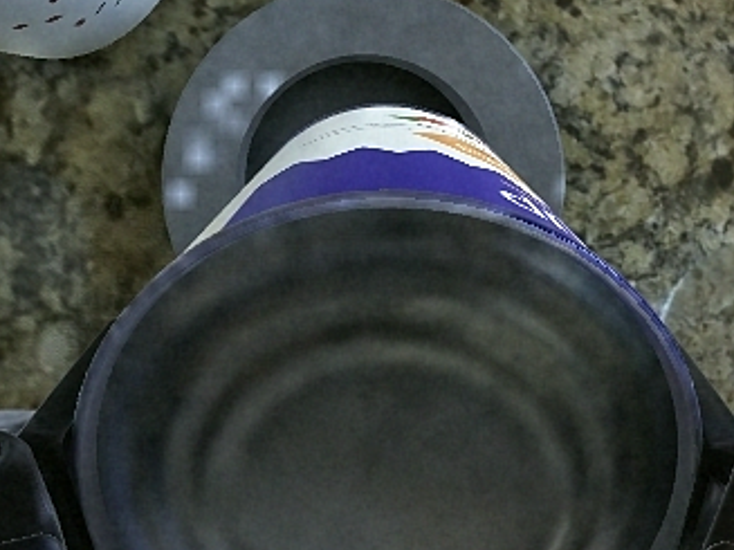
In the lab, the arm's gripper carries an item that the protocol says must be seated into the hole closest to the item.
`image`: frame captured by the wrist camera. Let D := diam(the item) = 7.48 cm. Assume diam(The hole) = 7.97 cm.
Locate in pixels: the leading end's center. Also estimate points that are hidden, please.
(385, 250)

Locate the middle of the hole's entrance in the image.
(365, 185)

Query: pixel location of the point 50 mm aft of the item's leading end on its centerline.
(386, 322)

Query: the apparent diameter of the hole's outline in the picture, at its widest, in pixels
259 px

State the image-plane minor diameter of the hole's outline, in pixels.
256 px

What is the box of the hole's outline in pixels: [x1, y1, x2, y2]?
[235, 54, 494, 312]

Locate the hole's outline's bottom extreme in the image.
(365, 312)

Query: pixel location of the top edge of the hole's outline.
(365, 54)

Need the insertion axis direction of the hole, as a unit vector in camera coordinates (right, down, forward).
[-0.02, -0.19, 0.98]

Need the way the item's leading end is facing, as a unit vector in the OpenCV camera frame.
[0.04, -0.29, 0.96]

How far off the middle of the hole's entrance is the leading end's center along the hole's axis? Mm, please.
Can't tell exactly when looking along the axis: about 32 to 55 mm. A side view would settle it.

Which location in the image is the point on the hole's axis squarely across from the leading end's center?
(371, 198)

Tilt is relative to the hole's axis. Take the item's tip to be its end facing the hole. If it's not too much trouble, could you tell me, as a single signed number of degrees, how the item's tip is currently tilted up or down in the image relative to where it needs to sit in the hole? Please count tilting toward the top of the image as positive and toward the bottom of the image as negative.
+6°

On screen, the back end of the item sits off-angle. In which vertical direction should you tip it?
Up

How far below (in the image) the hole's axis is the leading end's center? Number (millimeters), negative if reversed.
13

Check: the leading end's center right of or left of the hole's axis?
Right

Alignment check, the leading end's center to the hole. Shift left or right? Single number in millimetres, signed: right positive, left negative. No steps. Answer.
-3

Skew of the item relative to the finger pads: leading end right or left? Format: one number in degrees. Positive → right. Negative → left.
0

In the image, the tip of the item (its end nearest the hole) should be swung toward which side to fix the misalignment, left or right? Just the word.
left

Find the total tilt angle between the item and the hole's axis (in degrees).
7°
